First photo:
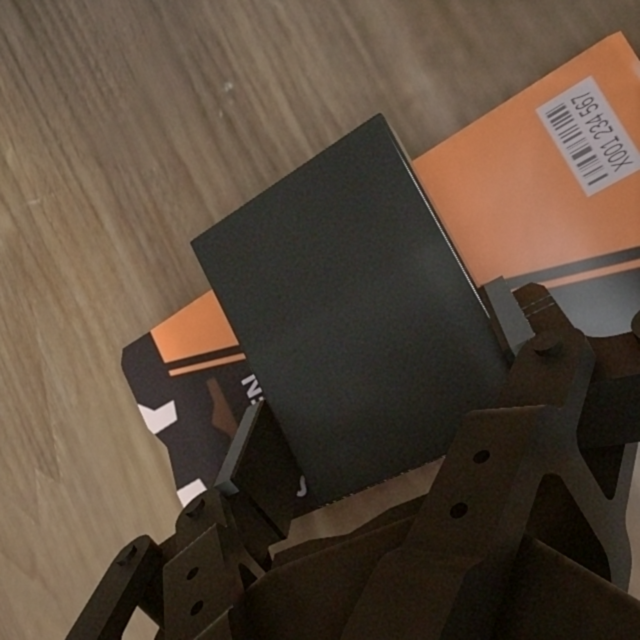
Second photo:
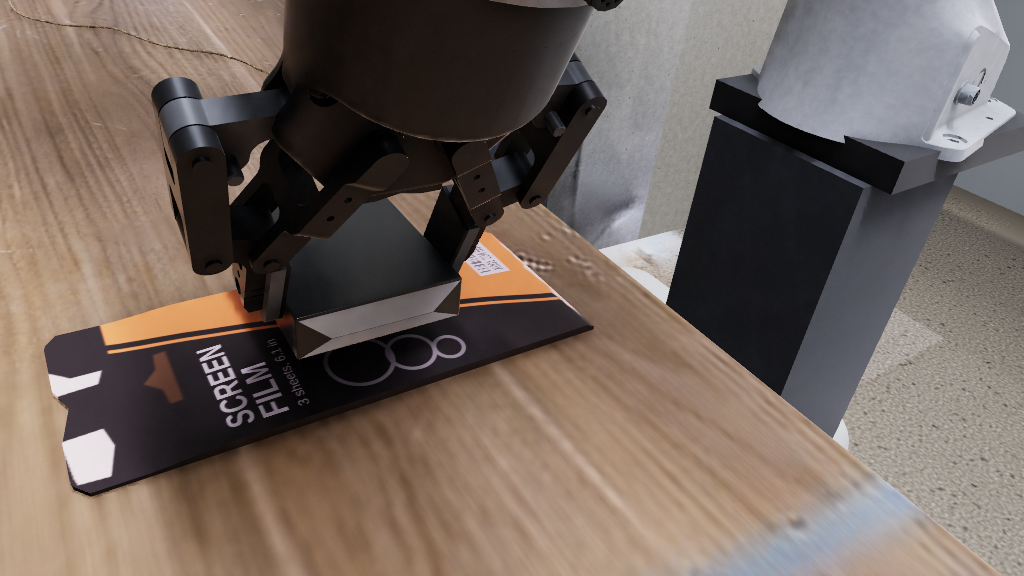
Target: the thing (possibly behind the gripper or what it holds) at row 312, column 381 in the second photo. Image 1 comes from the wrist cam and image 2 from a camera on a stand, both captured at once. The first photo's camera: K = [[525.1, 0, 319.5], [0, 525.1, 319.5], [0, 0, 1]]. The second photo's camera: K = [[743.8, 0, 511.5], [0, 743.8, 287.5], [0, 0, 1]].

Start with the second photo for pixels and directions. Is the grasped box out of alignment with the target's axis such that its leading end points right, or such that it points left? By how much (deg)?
left, 1 degree
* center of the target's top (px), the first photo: (431, 307)
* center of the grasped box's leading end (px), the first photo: (365, 315)
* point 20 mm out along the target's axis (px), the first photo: (420, 309)
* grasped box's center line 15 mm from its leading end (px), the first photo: (351, 317)
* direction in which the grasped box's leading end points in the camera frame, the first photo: [0.34, -0.06, 0.94]
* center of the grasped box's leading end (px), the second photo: (340, 277)
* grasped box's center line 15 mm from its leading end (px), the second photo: (340, 248)
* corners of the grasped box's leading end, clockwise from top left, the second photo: (230, 243), (372, 215), (460, 315), (298, 361)
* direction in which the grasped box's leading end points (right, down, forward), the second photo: [-0.11, 0.82, 0.57]
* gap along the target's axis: 18.8 mm
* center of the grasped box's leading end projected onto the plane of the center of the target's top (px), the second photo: (342, 313)
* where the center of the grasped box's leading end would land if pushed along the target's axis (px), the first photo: (380, 312)
